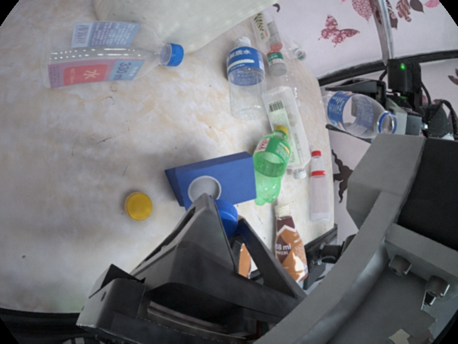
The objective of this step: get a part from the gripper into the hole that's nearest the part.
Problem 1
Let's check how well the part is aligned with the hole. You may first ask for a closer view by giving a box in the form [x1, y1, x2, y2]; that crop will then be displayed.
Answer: [170, 160, 270, 260]
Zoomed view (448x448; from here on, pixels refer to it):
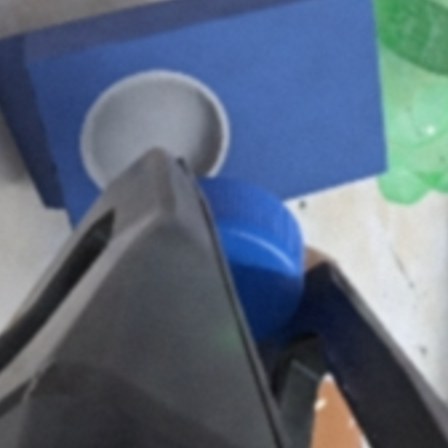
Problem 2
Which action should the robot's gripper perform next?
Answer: Tilt the part's tail end 17 deg right and 3 deg toward the camera, pivoting on its leading end. Move the part 3.8 mm left and 2.4 mm away from the camera. Then push it straight in.
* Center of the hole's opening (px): (155, 141)
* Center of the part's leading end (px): (215, 246)
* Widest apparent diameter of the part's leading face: 176 px
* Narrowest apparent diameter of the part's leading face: 132 px
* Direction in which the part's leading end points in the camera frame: [0.01, -0.47, 0.88]
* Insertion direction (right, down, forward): [-0.26, -0.34, 0.90]
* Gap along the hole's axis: 48.0 mm
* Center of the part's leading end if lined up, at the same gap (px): (198, 265)
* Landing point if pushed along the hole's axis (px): (168, 126)
